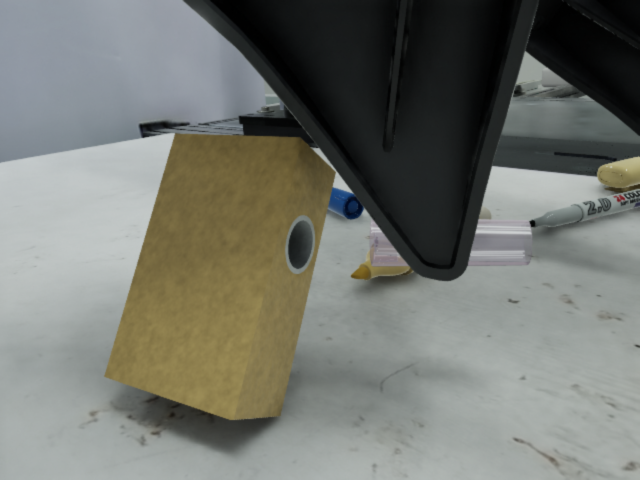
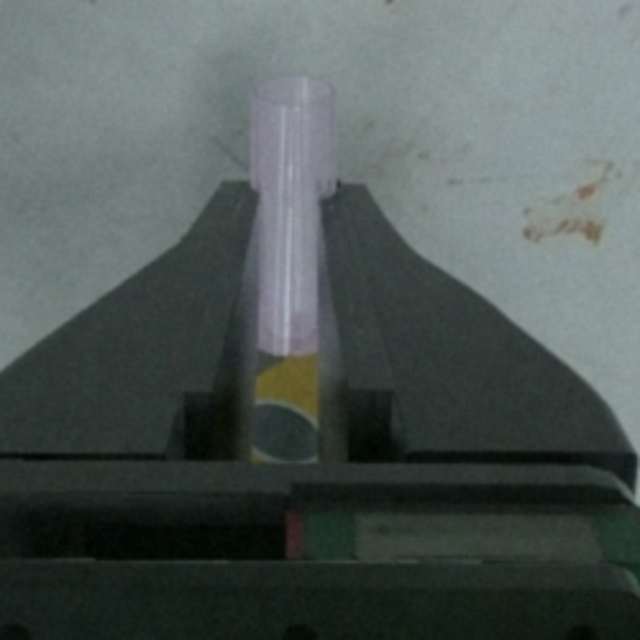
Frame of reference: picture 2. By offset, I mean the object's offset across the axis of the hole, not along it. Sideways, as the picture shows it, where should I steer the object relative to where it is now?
Further right
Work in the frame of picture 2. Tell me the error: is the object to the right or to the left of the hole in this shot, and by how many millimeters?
To the left, 4 millimeters
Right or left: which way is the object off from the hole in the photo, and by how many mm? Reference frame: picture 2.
Left, 4 mm
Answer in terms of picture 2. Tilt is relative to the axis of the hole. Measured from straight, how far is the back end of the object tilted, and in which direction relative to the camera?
5°, toward the camera
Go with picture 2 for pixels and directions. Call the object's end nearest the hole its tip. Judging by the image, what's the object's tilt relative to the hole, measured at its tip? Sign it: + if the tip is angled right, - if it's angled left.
17°
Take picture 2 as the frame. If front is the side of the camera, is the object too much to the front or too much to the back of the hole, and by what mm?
Too much to the front, 3 mm.
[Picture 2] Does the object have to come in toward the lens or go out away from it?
out
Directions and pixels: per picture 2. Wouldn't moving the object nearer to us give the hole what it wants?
No
